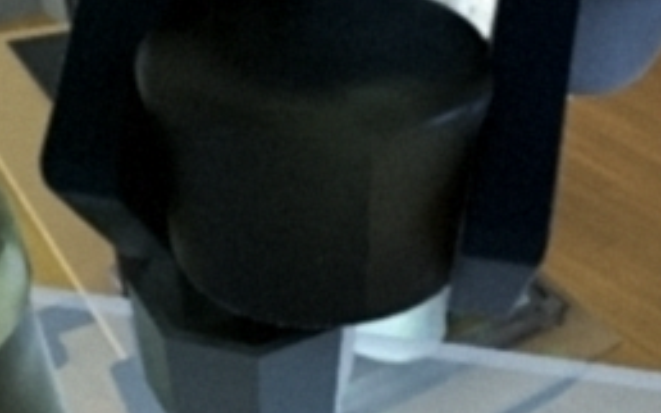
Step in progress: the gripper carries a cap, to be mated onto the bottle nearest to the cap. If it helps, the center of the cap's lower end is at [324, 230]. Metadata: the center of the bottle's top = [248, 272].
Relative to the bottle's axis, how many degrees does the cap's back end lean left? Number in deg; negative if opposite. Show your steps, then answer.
Bottom at [324, 230]
20 mm back along its center line: [323, 36]
If it were straight, that would be at [338, 37]
The difference has a component of 14.3 px left
At about 11.87 px/mm, that's 14.3 / 11.87 = 1.2 mm
Its back end leans asin(1.2 / 20) = 3° that way, so its bottom points right
So: +3
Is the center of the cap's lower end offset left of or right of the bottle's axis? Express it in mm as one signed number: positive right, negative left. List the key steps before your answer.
Bottom at [324, 230], bottle at [248, 272]
Gap along the axis ≈ 6.5 mm
Pushed straight on, it lands at [321, 278]
Its miss has a component of 72.9 px right
Scale that way ≈ 9.09 px/mm
Offset = 72.9 / 9.09 = 8.0 mm
So: +8.0
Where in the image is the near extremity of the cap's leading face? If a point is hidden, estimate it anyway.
[328, 334]
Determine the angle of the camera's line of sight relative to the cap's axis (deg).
53
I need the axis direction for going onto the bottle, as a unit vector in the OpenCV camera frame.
[-0.12, 0.65, 0.75]
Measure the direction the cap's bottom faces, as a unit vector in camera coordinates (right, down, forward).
[-0.06, 0.66, 0.75]
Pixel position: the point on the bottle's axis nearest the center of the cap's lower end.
[247, 224]
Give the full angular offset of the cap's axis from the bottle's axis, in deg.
3
